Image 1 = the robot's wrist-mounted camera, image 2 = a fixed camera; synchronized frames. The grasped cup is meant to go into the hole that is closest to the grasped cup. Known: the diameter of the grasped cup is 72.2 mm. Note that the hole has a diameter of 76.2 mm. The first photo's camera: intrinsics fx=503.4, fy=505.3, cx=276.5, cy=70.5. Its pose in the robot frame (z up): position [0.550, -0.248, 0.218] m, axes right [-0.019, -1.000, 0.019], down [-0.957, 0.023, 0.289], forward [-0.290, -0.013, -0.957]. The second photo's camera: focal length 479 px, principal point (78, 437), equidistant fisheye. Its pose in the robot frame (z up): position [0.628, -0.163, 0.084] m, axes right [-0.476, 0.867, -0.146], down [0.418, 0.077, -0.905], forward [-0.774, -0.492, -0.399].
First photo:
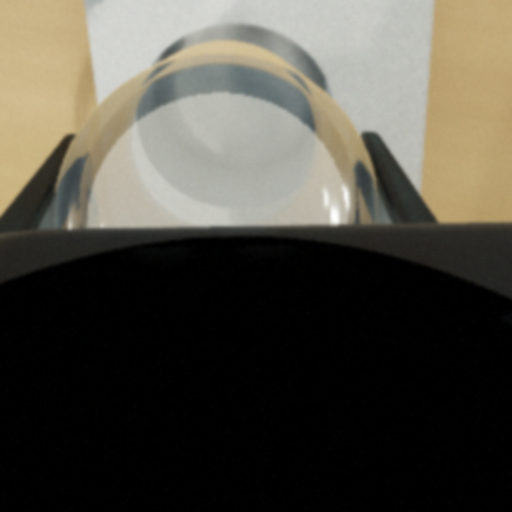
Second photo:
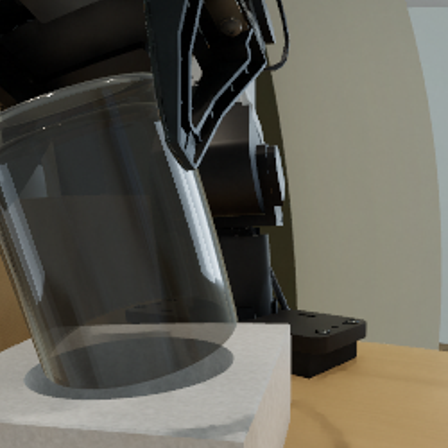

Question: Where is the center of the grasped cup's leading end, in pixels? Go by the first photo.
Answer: (225, 138)
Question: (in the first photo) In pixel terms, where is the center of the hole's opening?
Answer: (236, 121)
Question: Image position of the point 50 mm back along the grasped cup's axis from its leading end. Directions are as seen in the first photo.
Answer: (222, 175)
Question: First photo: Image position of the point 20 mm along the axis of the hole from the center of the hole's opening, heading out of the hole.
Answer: (232, 143)
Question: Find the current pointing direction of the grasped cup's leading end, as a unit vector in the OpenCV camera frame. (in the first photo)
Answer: [-0.09, -0.06, 0.99]
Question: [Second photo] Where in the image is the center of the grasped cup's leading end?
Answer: (137, 335)
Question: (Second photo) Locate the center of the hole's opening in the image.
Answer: (128, 362)
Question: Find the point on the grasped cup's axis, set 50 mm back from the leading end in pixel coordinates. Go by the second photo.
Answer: (95, 201)
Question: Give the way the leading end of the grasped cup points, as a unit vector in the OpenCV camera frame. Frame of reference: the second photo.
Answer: [0.32, 0.79, 0.53]
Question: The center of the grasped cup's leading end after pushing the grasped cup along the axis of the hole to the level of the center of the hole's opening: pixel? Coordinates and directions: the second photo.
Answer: (140, 360)
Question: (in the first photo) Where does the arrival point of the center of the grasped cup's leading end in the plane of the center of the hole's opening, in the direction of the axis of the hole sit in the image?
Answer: (227, 128)
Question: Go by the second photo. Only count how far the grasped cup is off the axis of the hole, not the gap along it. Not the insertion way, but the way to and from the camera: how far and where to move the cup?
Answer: 1.3 mm closer to the camera
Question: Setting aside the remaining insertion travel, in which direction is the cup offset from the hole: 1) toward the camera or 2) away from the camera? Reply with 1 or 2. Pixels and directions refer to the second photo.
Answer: 2
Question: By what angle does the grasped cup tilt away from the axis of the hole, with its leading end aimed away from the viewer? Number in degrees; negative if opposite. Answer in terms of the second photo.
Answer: +10
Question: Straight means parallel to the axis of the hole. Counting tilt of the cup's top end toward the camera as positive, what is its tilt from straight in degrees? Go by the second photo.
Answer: 10°
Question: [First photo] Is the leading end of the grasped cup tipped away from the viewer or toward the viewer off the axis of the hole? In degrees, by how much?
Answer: away, 14°
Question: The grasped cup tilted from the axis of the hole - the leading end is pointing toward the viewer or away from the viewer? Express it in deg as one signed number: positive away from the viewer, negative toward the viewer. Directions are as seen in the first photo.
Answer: +14
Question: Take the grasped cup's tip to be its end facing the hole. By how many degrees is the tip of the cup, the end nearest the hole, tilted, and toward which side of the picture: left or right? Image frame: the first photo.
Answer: 2° to the left
